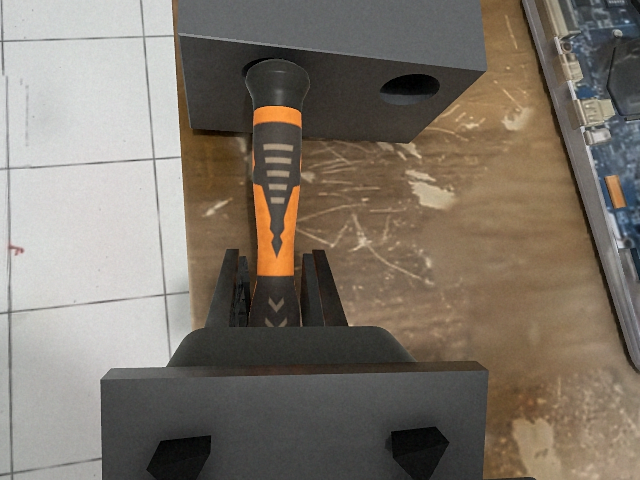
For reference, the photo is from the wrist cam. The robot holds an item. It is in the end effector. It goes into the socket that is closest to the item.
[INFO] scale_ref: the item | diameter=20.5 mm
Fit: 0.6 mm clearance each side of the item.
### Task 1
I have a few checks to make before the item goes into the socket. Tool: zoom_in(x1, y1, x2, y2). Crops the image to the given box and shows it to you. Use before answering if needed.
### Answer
zoom_in(150, 0, 470, 320)
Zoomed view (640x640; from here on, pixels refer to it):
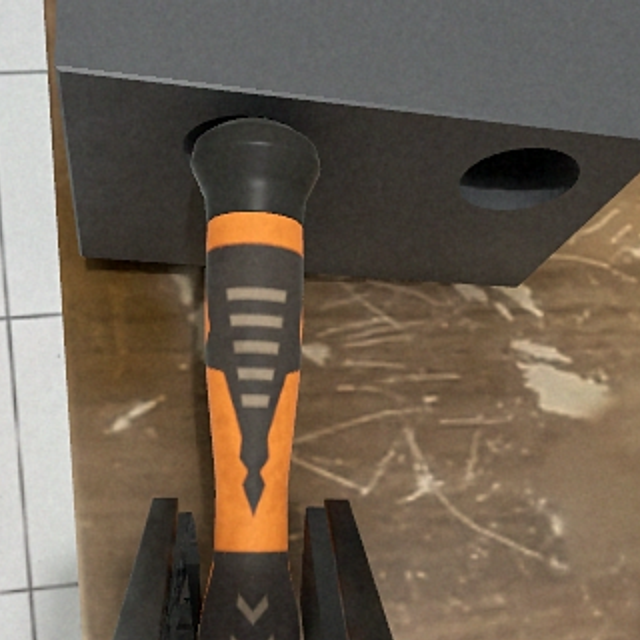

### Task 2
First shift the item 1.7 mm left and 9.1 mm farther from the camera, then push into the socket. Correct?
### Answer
No. Swing the item's back end 9° closer to the camera, pivoting on its leading end. Then make that move, and slide it straight in.

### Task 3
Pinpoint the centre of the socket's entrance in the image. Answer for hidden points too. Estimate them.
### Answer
(246, 153)

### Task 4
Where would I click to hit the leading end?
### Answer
(256, 126)

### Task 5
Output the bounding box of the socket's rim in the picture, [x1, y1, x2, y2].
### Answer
[181, 115, 310, 186]

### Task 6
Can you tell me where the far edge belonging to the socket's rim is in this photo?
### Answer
(247, 186)

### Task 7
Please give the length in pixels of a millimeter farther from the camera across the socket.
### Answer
3.2

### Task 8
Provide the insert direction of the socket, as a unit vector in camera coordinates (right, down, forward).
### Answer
[-0.03, -0.98, 0.18]

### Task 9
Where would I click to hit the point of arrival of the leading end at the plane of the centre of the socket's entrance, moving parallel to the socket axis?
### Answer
(256, 122)

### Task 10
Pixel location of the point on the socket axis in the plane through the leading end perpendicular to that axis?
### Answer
(246, 157)

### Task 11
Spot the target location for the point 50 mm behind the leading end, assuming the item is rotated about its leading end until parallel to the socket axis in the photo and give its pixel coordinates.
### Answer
(260, 431)

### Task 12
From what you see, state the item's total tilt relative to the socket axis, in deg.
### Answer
9°
